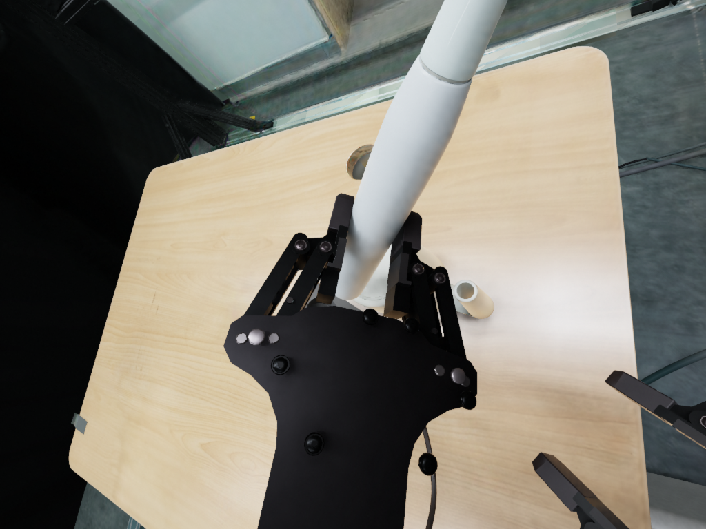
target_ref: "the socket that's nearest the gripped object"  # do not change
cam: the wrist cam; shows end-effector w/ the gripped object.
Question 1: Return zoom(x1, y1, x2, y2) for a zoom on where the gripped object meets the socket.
zoom(230, 200, 410, 380)
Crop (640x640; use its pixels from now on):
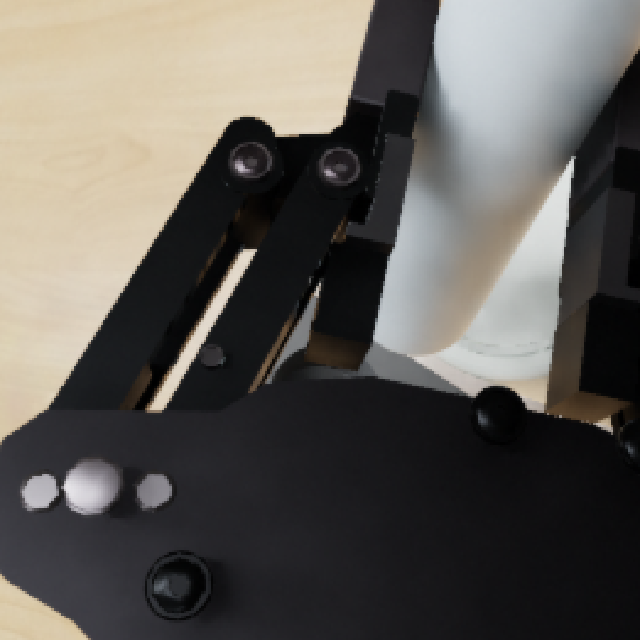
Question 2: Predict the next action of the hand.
Move the gripped object 9.8 mm to the left and 3.4 mm away from the viewer. Then push it straight in.
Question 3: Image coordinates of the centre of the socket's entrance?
(326, 397)
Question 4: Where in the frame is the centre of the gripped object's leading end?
(412, 300)
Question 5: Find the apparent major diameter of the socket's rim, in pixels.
114 px
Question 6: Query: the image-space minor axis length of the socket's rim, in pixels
109 px
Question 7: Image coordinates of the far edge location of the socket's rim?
(346, 348)
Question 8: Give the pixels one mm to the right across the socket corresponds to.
3.8
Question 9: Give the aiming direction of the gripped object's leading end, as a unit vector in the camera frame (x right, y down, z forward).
[-0.20, 0.45, 0.87]
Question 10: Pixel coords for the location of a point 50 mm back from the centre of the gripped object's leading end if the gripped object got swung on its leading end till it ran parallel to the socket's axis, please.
(471, 171)
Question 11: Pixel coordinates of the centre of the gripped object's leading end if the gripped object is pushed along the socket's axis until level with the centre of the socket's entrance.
(356, 422)
